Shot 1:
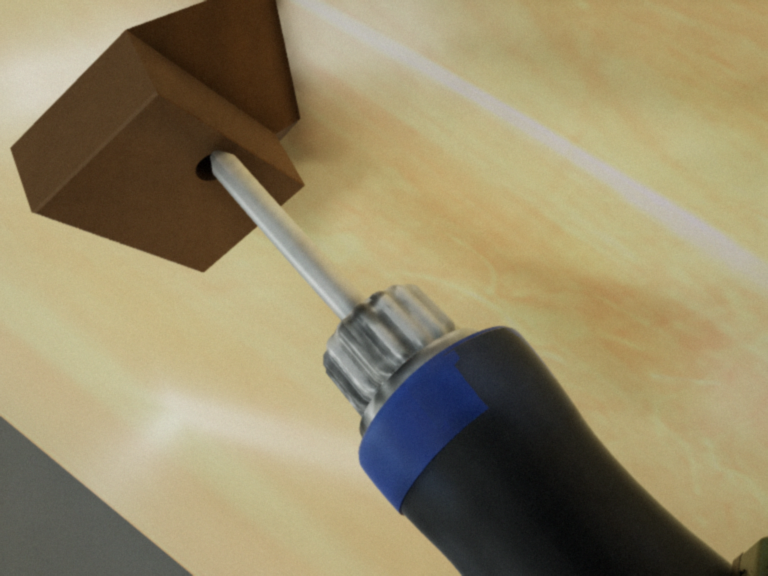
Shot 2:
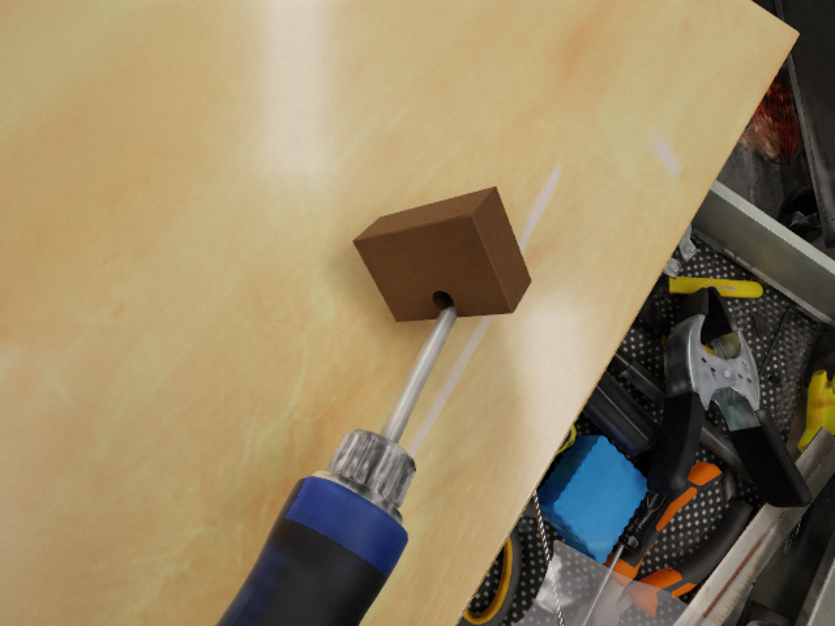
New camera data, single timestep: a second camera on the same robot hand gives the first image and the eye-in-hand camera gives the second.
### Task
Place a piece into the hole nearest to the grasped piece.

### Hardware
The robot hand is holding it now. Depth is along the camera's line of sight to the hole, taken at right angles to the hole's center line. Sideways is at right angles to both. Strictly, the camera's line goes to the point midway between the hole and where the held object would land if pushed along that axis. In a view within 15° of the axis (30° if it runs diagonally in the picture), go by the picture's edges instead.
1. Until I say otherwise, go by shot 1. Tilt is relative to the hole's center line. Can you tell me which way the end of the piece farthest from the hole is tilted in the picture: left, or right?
Right
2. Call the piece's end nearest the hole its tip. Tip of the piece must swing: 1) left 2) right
2
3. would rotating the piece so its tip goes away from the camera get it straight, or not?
no
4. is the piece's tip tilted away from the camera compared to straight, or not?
yes
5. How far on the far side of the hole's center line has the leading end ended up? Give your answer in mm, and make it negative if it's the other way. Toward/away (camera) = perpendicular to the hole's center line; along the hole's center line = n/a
-4
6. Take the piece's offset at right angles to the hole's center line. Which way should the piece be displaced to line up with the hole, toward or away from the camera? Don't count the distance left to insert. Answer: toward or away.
away
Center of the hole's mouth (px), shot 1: [213, 167]
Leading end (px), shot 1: [216, 155]
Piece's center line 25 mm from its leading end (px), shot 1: [274, 224]
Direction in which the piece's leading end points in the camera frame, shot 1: [-0.60, -0.67, 0.44]
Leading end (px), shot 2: [452, 308]
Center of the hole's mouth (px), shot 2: [443, 300]
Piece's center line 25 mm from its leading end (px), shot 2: [424, 361]
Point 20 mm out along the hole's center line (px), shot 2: [417, 334]
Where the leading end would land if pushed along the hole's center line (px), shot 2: [453, 307]
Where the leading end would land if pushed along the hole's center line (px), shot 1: [214, 152]
